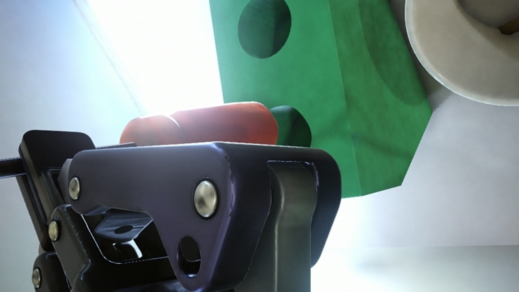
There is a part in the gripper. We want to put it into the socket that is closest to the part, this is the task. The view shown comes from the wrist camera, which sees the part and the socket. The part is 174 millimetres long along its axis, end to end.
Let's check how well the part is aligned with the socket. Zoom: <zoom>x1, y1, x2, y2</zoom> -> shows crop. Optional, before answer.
<zoom>130, 30, 370, 270</zoom>
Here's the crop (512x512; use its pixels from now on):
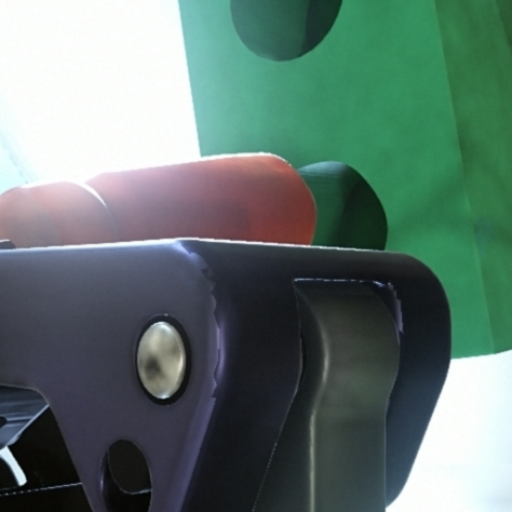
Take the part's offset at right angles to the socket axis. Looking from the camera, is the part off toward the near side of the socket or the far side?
Far side
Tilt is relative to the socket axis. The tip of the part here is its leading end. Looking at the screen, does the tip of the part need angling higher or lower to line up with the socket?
Lower
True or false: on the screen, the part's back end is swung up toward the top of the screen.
False
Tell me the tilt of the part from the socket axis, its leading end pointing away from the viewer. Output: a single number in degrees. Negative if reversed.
1
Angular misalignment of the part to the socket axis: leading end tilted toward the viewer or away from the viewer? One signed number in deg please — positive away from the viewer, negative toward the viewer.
1
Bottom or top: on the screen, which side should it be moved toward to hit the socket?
bottom
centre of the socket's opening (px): [323, 233]
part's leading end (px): [269, 216]
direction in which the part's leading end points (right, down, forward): [0.55, -0.11, 0.82]
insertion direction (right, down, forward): [0.57, -0.01, 0.82]
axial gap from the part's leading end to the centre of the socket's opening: 0.0107 m
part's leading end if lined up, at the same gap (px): [300, 233]
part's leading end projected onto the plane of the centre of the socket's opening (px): [292, 216]
